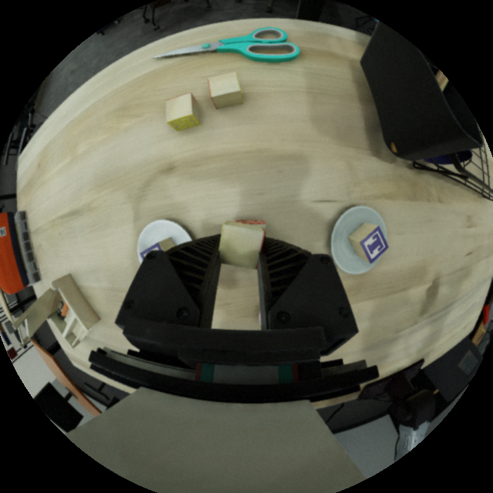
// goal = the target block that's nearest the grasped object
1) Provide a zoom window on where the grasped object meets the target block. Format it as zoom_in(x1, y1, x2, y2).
zoom_in(190, 190, 290, 290)
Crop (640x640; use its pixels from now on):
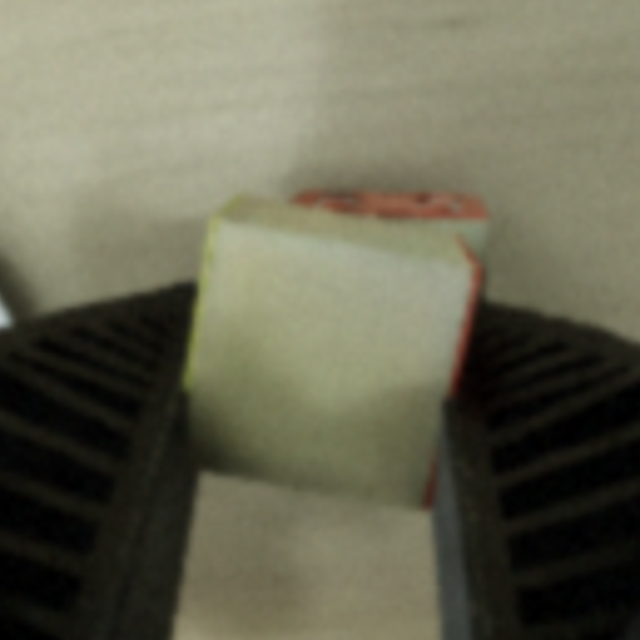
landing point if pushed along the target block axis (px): [335, 308]

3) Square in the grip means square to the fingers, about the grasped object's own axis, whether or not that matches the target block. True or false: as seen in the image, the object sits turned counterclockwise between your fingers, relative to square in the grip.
False
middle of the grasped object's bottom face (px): [330, 318]

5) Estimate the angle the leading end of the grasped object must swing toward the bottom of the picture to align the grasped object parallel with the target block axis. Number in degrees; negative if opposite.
0

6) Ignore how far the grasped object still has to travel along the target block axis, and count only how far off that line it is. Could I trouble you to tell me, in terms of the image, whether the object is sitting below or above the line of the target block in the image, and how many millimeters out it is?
Above, 1.2 mm

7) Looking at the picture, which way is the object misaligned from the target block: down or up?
Up

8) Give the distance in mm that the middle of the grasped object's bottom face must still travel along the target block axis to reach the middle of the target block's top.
Unclear from nearly end-on: roughly 5 to 22 mm. A look from the side would help.

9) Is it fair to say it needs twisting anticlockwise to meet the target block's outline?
Yes

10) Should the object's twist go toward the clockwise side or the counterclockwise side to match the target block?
counterclockwise
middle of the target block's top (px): [381, 317]
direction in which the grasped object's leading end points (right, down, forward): [0.00, -0.23, 0.97]
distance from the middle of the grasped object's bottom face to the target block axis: 6.7 mm
